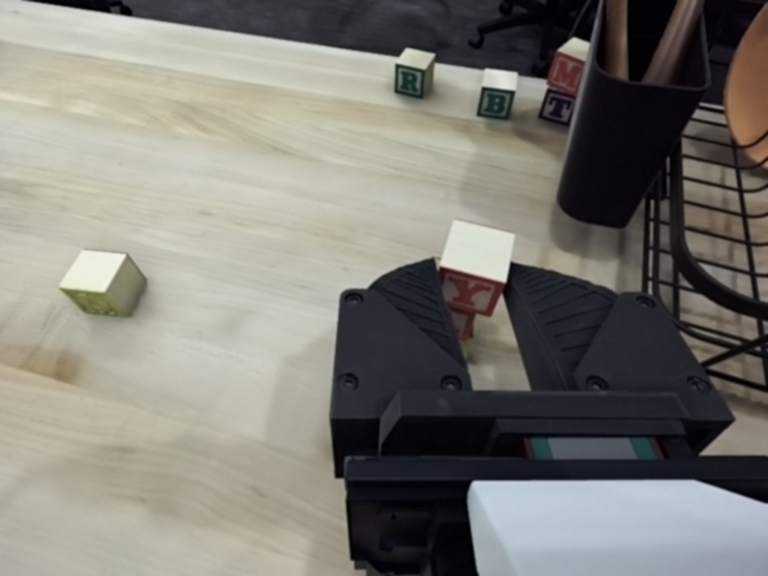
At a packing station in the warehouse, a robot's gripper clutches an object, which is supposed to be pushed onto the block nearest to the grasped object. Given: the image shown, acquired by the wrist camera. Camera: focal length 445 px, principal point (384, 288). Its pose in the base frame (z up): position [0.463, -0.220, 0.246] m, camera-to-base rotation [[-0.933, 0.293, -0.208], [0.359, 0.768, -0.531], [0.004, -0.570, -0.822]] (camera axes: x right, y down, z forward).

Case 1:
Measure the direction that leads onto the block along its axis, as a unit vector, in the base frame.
[0.00, 0.00, -1.00]
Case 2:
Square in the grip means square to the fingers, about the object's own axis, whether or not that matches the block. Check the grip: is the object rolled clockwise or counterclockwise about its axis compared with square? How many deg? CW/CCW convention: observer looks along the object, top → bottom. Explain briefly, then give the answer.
Across its bottom, its midline runs from (438, 278) to (495, 293)
Square in the fingers, that would run from (438, 285) to (495, 285)
So it's rolled about 18° clockwise
=> 18° clockwise
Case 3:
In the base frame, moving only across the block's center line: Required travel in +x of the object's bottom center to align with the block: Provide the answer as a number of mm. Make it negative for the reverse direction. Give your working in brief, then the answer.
Move right ≈ -7.4 mm, along [-0.79, 0.61, 0.00]
Move away from the camera ≈ 2.0 mm, along [-0.61, -0.79, 0.00]
x: -7.4 × -0.79 + 2.0 × -0.61 = 4.6 mm
=> +4.6
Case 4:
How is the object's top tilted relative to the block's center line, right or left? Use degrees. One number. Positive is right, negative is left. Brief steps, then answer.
Bottom at (467, 285)
20 mm back along its center line: (474, 261)
If it were straight, that would be at (473, 260)
The difference has a component of 1.0 px right
At about 2.19 px/mm, that's 1.0 / 2.19 = 0.5 mm
Its top leans asin(0.5 / 20) = 1° that way, so its bottom points left
=> +1
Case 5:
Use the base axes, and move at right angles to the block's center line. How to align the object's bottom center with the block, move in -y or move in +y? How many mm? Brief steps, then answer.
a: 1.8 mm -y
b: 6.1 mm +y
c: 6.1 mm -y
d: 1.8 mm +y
Move right ≈ -7.4 mm, along [-0.79, 0.61, 0.00]
Move away from the camera ≈ 2.0 mm, along [-0.61, -0.79, 0.00]
y: -7.4 × 0.61 + 2.0 × -0.79 = -6.1 mm
=> c
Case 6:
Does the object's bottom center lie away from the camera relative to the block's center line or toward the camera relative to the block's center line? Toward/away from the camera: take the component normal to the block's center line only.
Toward
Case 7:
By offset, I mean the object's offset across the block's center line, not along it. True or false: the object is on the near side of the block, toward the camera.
True
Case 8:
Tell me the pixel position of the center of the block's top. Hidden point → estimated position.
(452, 283)
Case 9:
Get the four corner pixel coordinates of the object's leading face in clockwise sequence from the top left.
(445, 255), (500, 269), (490, 317), (431, 301)
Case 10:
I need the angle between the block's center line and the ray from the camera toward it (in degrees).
36
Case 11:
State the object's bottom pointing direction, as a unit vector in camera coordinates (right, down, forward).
[-0.02, 0.56, 0.83]
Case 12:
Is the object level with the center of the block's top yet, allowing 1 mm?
No
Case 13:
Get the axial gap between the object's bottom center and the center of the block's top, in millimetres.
4.2
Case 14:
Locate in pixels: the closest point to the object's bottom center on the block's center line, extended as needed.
(453, 278)
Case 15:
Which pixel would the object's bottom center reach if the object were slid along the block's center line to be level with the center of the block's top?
(465, 290)
